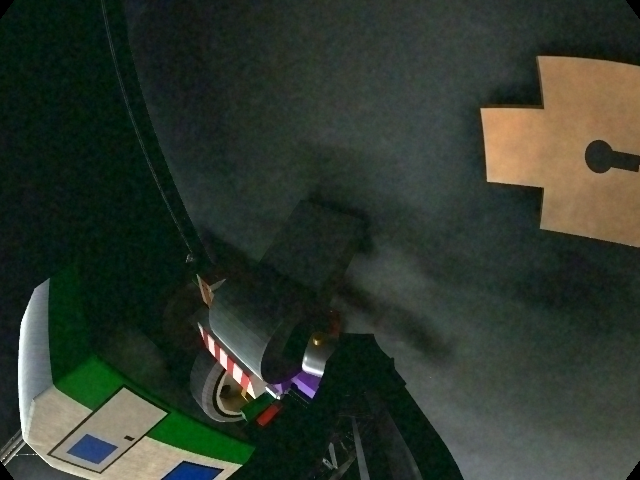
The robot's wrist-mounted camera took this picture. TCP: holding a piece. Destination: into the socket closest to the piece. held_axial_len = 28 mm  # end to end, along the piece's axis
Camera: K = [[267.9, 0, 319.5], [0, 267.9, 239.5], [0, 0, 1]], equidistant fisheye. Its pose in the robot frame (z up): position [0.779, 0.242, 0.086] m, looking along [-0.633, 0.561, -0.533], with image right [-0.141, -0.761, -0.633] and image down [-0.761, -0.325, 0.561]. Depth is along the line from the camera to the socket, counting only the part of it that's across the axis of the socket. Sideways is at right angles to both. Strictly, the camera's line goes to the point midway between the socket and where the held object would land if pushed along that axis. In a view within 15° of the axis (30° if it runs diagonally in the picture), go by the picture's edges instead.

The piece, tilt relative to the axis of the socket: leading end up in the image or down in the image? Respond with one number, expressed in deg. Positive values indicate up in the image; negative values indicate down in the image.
-18

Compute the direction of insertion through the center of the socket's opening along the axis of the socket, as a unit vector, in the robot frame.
[0.00, 1.00, 0.00]

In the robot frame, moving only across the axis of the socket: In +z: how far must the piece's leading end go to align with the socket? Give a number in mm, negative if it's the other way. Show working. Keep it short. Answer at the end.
Move down in the image ≈ 0.3 mm, along [-0.26, 0.00, 0.97]
Move away from the camera ≈ 0.1 mm, along [-0.97, 0.00, -0.26]
z: 0.3 × 0.97 + 0.1 × -0.26 = 0.3 mm
Answer: 0.3

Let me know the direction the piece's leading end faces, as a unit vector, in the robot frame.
[0.13, 0.93, 0.35]

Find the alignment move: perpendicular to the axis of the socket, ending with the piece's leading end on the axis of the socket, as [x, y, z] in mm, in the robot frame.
[-0.1, 0.0, 0.2]

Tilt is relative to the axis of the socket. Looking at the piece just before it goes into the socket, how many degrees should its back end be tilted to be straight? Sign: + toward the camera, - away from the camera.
+13°

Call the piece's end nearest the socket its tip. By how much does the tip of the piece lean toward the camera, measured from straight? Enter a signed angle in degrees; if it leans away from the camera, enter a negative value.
13°

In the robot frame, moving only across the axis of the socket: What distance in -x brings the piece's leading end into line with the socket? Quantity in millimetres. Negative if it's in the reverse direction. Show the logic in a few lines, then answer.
Move down in the image ≈ 0.3 mm, along [-0.26, 0.00, 0.97]
Move away from the camera ≈ 0.1 mm, along [-0.97, 0.00, -0.26]
x: 0.3 × -0.26 + 0.1 × -0.97 = -0.2 mm
Answer: 0.2
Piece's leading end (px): (309, 350)
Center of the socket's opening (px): (299, 344)
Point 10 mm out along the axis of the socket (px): (316, 356)
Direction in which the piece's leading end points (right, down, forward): [-0.95, -0.20, 0.25]
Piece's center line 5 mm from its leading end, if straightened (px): (317, 356)
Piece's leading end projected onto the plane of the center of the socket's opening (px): (299, 344)
